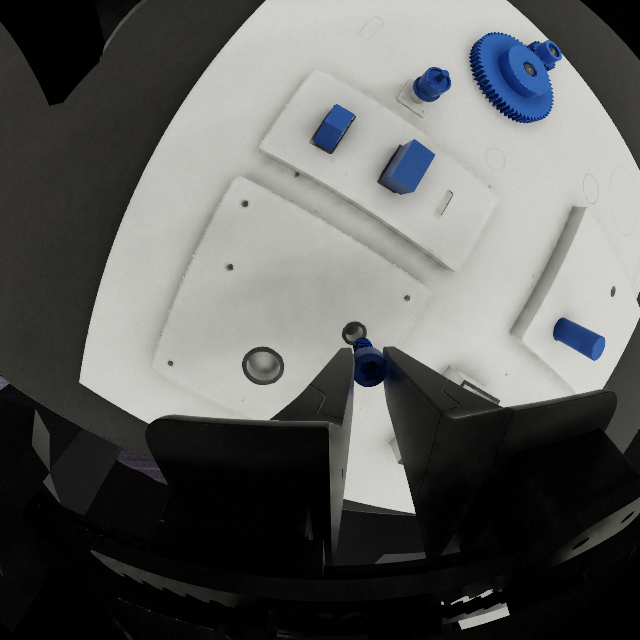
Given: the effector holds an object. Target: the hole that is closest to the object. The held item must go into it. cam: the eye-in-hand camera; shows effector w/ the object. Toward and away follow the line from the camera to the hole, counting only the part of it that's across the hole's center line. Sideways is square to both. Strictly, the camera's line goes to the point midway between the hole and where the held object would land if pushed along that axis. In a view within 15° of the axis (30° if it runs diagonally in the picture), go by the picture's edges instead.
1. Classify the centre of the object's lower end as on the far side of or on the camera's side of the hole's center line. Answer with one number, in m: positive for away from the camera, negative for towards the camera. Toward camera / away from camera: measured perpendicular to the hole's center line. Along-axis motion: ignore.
-0.0025
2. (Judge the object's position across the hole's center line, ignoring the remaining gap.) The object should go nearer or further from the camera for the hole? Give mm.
Further, 2.5 mm.
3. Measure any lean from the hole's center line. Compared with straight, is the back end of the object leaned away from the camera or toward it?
Toward the camera
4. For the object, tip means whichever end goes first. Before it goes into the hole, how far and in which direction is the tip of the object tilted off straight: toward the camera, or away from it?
8.8° away from the camera
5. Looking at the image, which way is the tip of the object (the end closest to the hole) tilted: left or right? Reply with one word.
right
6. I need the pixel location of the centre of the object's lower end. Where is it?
(362, 345)
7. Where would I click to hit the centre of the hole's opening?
(354, 333)
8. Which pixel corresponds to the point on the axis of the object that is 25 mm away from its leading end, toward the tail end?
(368, 367)
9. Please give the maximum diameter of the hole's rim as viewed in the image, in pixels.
18 px
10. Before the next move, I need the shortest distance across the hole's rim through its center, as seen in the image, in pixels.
16 px
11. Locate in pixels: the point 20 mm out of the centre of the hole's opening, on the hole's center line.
(363, 349)
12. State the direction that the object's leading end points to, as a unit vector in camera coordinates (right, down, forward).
[0.04, -0.22, 0.98]
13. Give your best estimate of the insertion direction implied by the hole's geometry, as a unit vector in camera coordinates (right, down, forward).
[-0.10, -0.31, 0.95]
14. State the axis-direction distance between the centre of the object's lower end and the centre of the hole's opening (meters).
0.0211 m
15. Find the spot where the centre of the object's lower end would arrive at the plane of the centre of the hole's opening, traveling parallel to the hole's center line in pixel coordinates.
(352, 329)
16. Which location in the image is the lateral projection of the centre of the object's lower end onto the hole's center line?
(364, 350)
